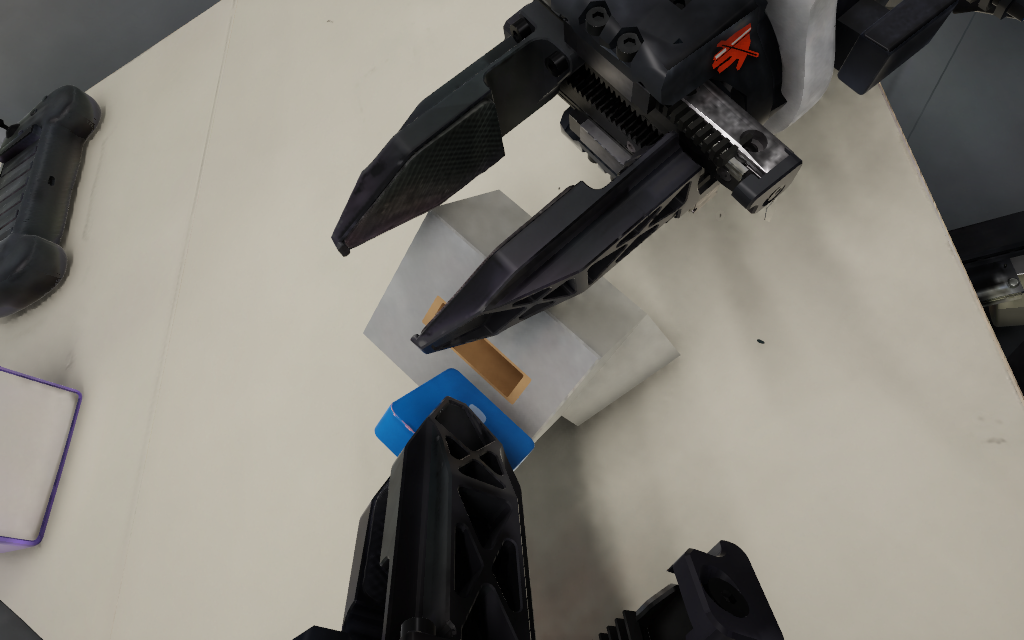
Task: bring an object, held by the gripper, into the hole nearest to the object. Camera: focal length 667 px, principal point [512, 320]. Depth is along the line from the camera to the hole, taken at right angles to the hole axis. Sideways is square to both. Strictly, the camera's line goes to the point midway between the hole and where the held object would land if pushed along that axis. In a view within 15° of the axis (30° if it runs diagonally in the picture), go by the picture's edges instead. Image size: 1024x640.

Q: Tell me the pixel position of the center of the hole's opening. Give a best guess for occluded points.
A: [475, 349]
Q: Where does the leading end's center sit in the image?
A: [486, 414]
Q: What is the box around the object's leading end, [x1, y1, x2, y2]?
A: [438, 365, 537, 464]
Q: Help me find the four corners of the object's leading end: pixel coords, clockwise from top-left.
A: [453, 365], [537, 443], [519, 464], [438, 387]
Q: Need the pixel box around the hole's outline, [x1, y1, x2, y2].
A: [428, 302, 524, 397]
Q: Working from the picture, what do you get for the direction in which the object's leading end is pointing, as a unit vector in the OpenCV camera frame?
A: [0.42, -0.24, 0.87]
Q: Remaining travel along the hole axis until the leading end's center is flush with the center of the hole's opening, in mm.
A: 14.0 mm
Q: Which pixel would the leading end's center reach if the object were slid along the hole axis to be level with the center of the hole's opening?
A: [510, 395]
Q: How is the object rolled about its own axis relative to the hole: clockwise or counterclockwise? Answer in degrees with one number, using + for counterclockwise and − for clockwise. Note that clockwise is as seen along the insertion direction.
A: 0
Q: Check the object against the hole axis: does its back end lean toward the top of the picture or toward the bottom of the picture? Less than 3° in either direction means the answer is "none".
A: none
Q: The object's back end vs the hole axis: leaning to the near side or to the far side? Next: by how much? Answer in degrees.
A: near side, 4°
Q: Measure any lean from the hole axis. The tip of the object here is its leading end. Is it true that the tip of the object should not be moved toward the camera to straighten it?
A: No
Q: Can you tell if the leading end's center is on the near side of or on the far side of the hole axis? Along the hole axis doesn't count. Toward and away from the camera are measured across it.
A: near side
